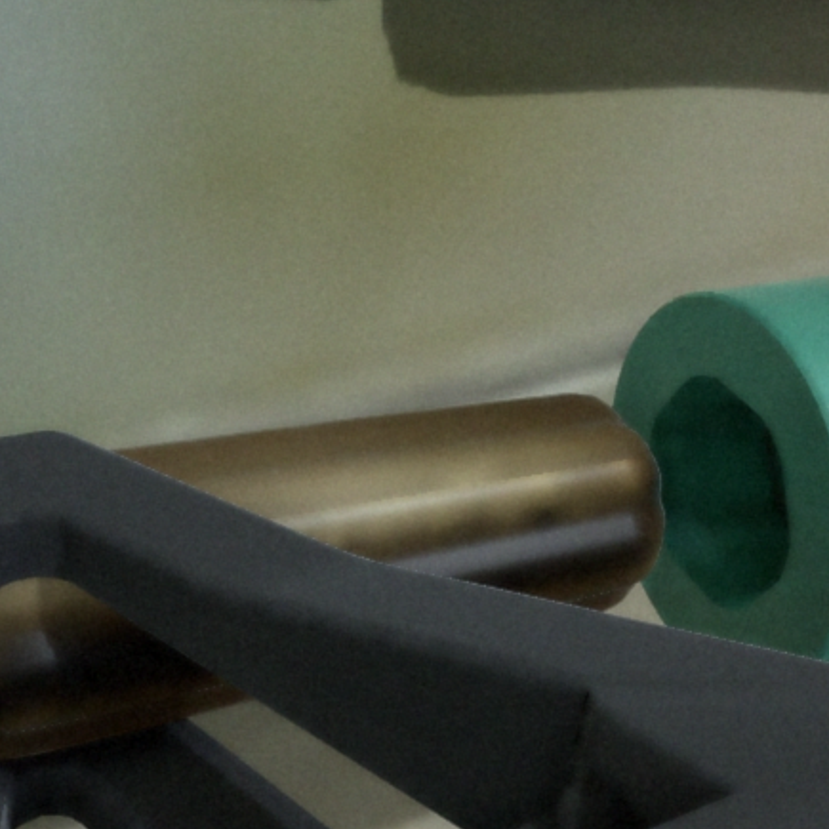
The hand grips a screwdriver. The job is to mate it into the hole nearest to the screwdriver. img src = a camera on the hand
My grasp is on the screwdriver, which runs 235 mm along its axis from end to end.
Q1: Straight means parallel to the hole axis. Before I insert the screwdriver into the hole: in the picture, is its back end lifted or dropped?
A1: Lifted

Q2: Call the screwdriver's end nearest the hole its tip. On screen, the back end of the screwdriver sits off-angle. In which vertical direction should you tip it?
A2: Down

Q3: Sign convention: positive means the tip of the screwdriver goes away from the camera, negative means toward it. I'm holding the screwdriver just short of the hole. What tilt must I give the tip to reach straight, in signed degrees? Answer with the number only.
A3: 2

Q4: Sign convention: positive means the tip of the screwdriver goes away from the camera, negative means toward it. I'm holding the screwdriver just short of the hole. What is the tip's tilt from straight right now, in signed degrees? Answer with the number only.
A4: -2

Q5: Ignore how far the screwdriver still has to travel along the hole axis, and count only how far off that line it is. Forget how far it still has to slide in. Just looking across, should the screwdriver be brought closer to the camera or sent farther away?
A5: closer

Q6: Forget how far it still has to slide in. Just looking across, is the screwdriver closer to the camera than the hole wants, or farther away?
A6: farther away

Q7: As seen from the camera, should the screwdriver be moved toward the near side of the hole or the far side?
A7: near

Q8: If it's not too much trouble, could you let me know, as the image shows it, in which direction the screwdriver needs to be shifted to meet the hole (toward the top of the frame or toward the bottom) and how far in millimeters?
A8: Toward the bottom of the frame, 2 mm

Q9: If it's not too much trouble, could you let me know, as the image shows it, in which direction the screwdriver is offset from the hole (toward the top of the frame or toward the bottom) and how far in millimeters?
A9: Toward the top of the frame, 2 mm
